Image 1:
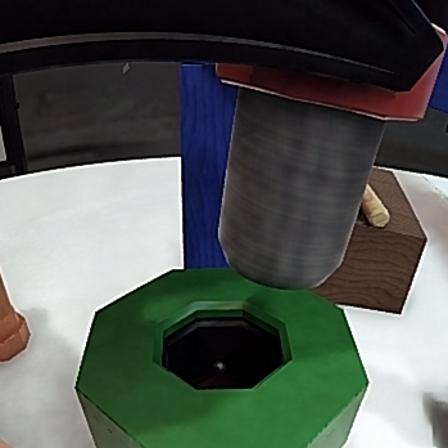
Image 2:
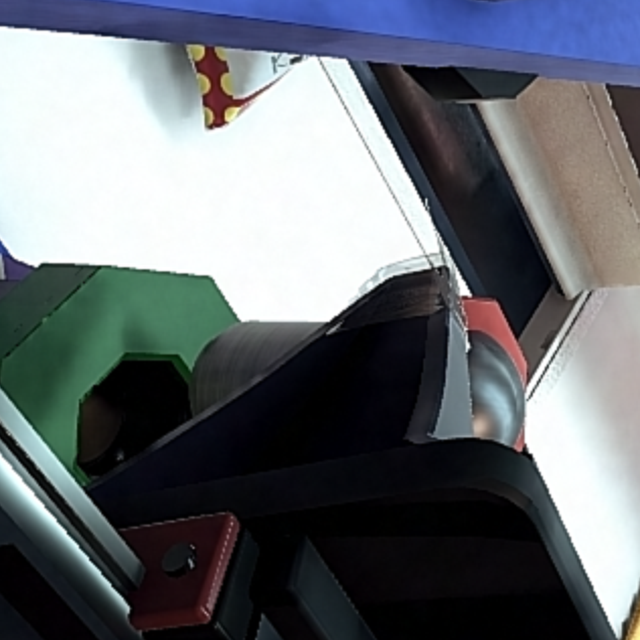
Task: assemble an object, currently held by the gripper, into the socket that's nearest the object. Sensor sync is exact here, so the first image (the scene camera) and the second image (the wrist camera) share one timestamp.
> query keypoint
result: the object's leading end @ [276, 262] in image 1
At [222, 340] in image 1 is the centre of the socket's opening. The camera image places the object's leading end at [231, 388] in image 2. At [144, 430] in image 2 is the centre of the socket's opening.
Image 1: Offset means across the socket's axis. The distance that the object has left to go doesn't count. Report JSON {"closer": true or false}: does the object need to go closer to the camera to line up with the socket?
{"closer": true}
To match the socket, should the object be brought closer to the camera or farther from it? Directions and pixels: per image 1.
Closer
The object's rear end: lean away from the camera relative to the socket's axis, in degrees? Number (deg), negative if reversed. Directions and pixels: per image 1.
1
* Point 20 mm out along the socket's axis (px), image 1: [224, 263]
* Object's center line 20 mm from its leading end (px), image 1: [297, 172]
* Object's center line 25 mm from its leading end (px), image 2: [334, 395]
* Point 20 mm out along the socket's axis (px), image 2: [210, 446]
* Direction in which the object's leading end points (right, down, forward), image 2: [-0.78, 0.03, 0.63]
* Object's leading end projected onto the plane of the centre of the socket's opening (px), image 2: [170, 377]
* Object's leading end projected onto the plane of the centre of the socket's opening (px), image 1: [268, 329]
